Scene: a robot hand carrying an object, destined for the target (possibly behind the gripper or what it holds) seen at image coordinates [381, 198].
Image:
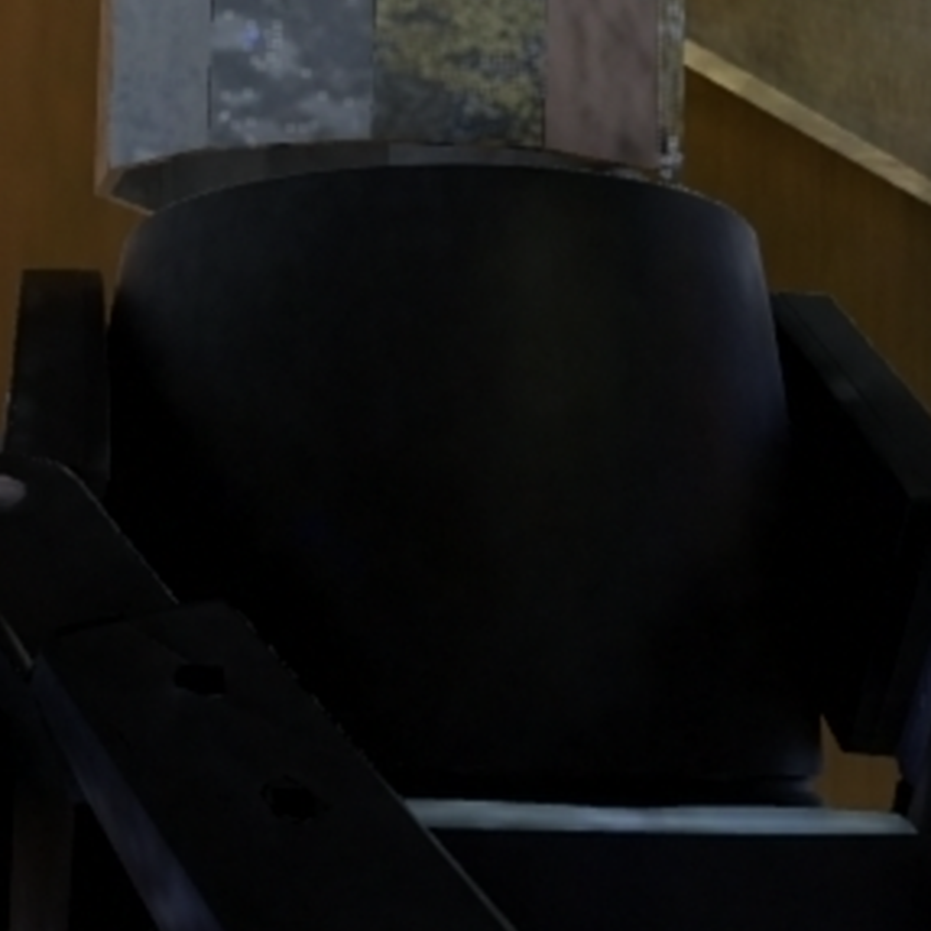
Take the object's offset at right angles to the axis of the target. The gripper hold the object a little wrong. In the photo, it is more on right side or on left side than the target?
Right side
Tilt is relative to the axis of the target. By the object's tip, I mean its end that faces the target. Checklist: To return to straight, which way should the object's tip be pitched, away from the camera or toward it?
The tip should be pitched 5° toward the camera.
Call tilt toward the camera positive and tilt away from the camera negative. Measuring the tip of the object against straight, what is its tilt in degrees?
-5°
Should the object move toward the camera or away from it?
away
